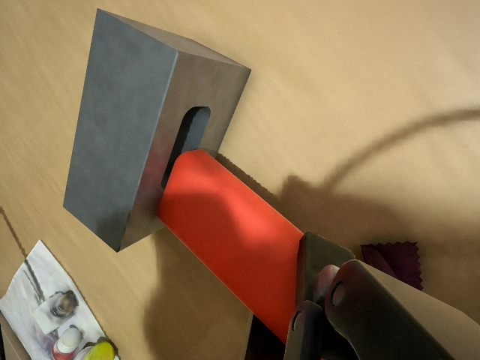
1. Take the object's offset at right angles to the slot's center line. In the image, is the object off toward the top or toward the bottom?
Bottom
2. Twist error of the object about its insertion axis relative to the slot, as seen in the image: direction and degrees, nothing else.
counterclockwise 3°
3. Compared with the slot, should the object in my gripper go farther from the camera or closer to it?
It should go closer to the camera.
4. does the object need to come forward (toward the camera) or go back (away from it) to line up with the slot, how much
forward, 11.4 mm
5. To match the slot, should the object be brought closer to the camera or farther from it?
Closer
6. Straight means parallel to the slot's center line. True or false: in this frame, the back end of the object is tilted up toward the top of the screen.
False
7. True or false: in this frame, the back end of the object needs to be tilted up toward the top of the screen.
True
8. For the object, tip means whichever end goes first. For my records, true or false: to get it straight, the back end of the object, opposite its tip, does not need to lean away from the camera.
False
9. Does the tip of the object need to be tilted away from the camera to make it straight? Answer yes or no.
no
